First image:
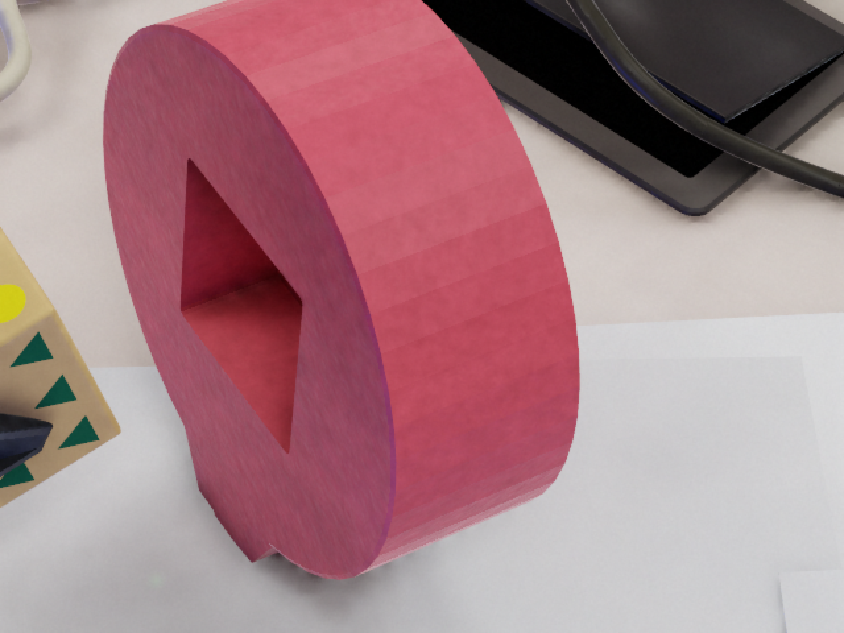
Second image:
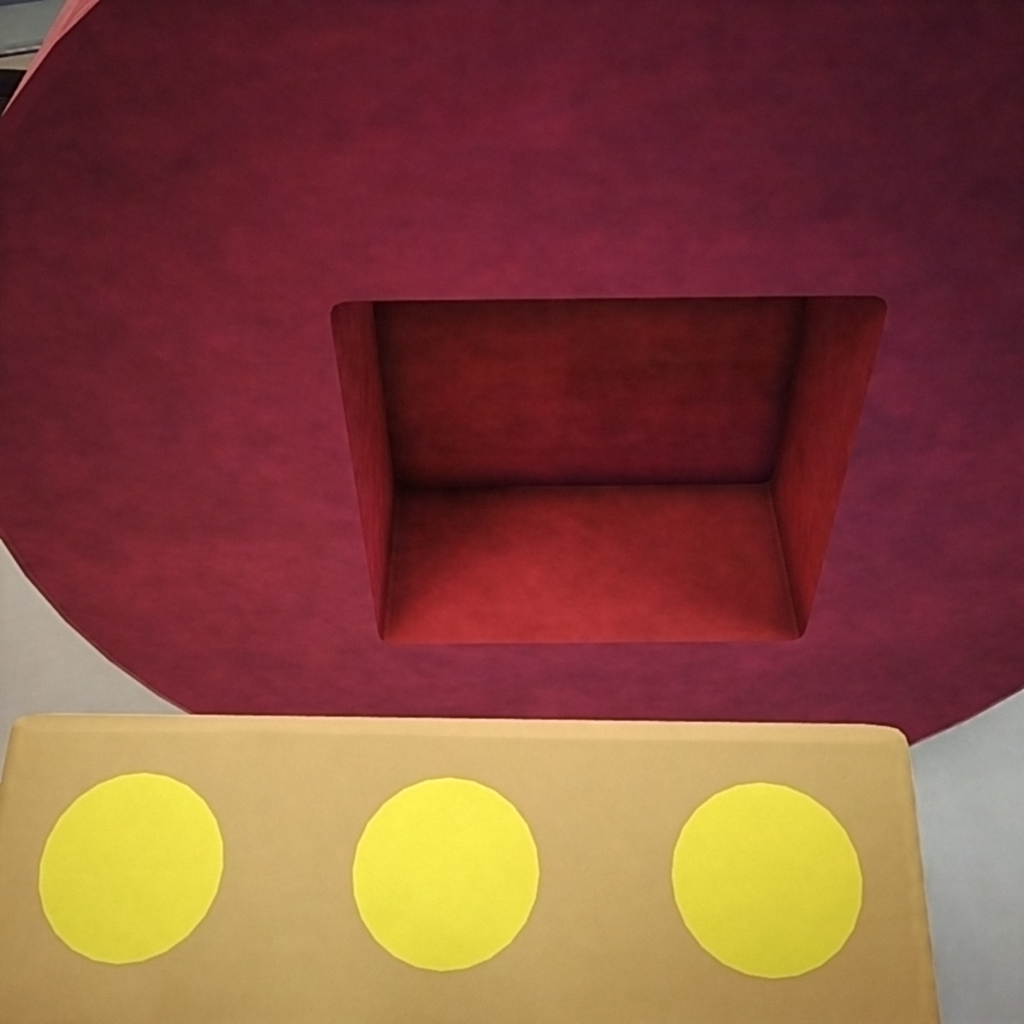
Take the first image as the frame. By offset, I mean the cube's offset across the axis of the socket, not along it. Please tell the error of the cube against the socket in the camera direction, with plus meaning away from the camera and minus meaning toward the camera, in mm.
-3 mm
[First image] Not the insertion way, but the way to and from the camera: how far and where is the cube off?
3 mm too close to the camera
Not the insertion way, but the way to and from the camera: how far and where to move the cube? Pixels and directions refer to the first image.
3 mm farther from the camera
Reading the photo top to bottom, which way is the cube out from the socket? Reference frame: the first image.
Toward the top
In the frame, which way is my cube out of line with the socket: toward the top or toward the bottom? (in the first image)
top
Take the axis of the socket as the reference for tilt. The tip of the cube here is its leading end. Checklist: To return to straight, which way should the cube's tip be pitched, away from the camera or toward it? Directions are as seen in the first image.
The tip should be pitched 16° away from the camera.
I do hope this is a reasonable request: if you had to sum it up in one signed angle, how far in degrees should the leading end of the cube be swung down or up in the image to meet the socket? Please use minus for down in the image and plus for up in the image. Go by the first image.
-11°
